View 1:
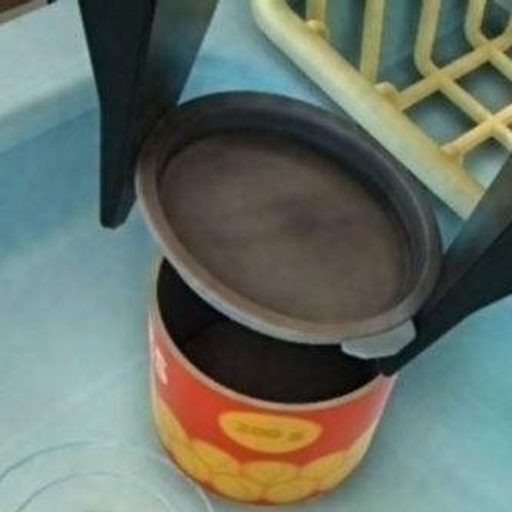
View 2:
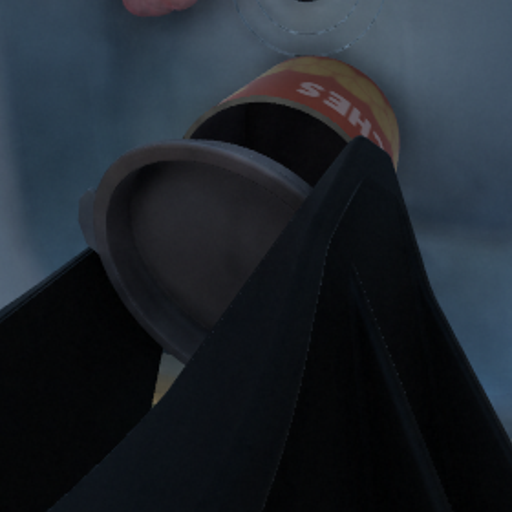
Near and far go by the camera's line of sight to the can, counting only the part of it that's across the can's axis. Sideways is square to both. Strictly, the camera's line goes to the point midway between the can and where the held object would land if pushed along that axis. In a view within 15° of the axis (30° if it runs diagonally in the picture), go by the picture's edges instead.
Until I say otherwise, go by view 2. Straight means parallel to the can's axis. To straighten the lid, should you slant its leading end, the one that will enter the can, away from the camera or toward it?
away

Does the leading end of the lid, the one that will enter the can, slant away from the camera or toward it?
toward

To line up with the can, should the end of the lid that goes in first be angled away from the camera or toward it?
away

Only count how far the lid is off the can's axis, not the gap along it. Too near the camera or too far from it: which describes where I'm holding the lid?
Too near the camera.
